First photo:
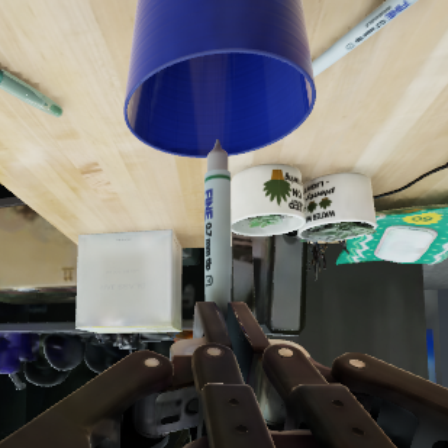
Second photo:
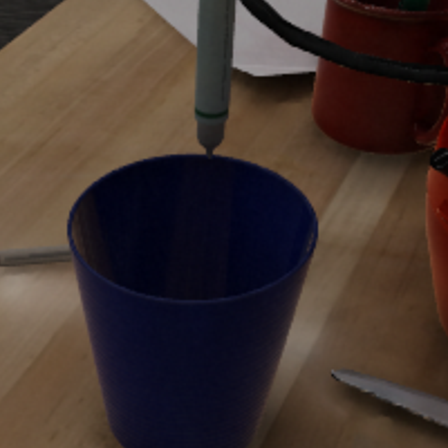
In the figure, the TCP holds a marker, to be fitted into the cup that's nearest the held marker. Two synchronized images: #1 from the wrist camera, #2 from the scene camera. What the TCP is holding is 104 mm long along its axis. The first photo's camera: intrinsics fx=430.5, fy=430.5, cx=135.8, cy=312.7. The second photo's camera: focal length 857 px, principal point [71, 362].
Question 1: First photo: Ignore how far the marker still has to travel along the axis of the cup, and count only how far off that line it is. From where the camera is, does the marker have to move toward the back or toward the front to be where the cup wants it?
back
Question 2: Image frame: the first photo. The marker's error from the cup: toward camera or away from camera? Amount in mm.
Toward camera, 12 mm.
